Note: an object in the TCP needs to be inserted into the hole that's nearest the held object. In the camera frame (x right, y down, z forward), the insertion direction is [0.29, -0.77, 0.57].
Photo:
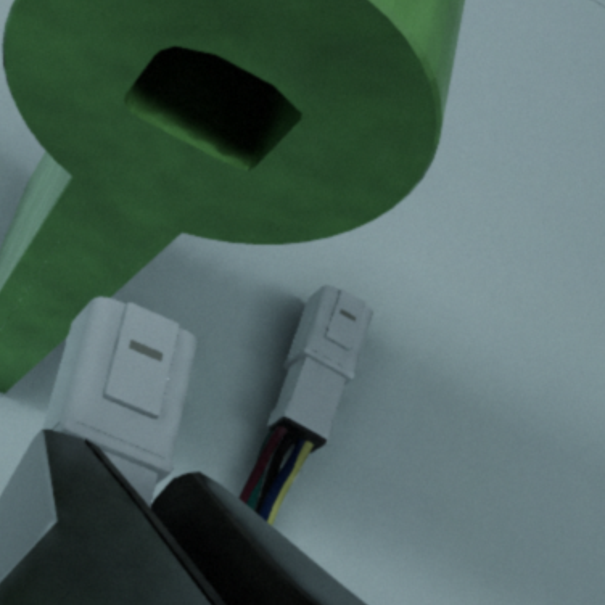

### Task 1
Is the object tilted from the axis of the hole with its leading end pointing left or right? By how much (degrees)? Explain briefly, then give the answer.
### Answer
Leading end at (136, 329)
10 mm back along its center line: (109, 420)
If it were straight, that would be at (107, 420)
The difference has a component of 2.0 px right
At about 11.26 px/mm, that's 2.0 / 11.26 = 0.2 mm
Its tail end leans asin(0.2 / 10) = 1° that way, so its leading end points left
Final answer: left, 1°

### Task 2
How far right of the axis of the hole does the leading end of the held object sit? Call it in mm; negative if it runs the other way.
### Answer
-0.4

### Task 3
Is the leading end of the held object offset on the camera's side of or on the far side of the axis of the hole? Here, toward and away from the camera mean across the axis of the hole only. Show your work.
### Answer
Leading end at (136, 329), hole at (212, 106)
Gap along the axis ≈ 27.4 mm
Pushed straight in, it lands at (204, 117)
Its miss has a component of 13.0 px away from the camera
Scale that way ≈ 6.41 px/mm
Offset = 13.0 / 6.41 = 2.0 mm
Final answer: far side

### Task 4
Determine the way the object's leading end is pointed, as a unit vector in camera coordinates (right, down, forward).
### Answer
[0.27, -0.77, 0.57]
